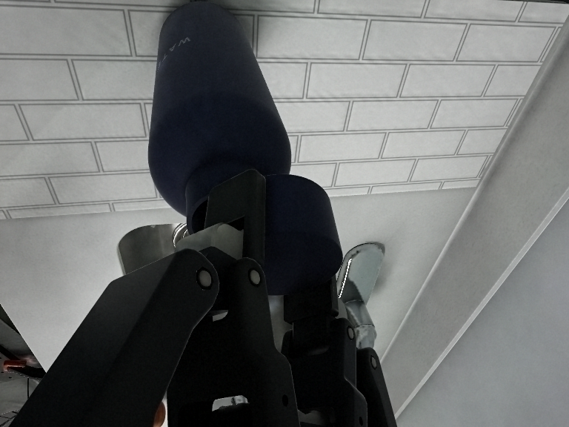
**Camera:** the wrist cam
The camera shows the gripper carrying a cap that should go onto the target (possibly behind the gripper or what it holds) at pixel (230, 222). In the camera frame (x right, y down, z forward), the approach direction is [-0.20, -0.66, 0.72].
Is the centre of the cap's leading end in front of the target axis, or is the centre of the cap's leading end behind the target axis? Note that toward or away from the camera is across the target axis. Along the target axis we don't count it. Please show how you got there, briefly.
Leading end at (277, 211), target at (230, 222)
Gap along the axis ≈ 8.1 mm
Pushed straight on, it lands at (273, 198)
Its miss has a component of 14.3 px toward the viewer
Scale that way ≈ 1.76 px/mm
Offset = 14.3 / 1.76 = 8.1 mm
Answer: in front

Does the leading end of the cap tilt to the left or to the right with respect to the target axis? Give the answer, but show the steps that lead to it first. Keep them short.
Leading end at (277, 211)
20 mm back along its center line: (282, 253)
If it were straight, that would be at (288, 248)
The difference has a component of 6.2 px to the left
At about 2.75 px/mm, that's 6.2 / 2.75 = 2.3 mm
Its back end leans asin(2.3 / 20) = 7° that way, so its leading end points to the right
Answer: right

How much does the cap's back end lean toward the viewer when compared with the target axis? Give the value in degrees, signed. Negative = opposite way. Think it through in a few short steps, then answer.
If it were straight, the cap would be seen about 43° from end-on
It's seen about 50° from end-on
Its back end leans 50 - 43 = 7° away from the viewer, so its leading end points toward the viewer
Answer: -7

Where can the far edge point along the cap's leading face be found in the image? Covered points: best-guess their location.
(282, 242)

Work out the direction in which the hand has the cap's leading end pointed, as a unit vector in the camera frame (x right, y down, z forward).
[-0.10, -0.76, 0.64]

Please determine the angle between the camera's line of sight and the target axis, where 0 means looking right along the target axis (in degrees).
43

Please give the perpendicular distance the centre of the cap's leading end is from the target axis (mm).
21.4
